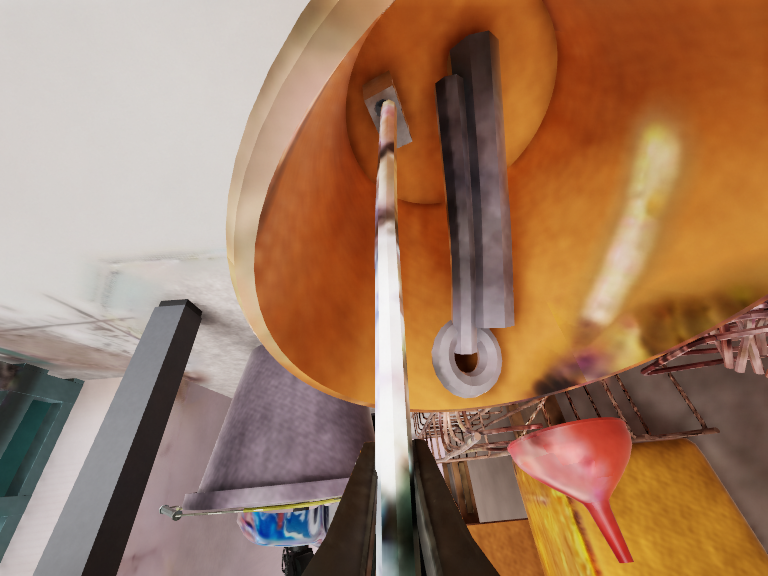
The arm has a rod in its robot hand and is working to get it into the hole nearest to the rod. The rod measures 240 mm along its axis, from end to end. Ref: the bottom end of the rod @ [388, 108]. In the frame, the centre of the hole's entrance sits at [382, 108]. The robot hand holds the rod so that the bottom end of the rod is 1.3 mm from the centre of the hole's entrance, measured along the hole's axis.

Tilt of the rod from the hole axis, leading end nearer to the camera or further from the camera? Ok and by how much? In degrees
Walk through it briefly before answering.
If it were straight, the rod would be seen about 23° from end-on
It's seen about 24° from end-on
Its tail end leans 24 - 23 = 1° further from the camera, so its leading end points nearer to the camera
=> 1° nearer

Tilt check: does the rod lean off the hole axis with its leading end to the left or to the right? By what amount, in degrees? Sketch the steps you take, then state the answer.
Leading end at [388, 108]
50 mm back along its center line: [389, 151]
If it were straight, that would be at [397, 148]
The difference has a component of 7.7 px to the left
At about 1.8 px/mm, that's 7.7 / 1.8 = 4.3 mm
Its tail end leans asin(4.3 / 50) = 5° that way, so its leading end points to the right
=> 5° right
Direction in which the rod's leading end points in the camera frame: [0.00, -0.85, 0.53]
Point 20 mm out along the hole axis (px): [385, 123]
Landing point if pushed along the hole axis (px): [388, 107]
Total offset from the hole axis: 3.9 mm
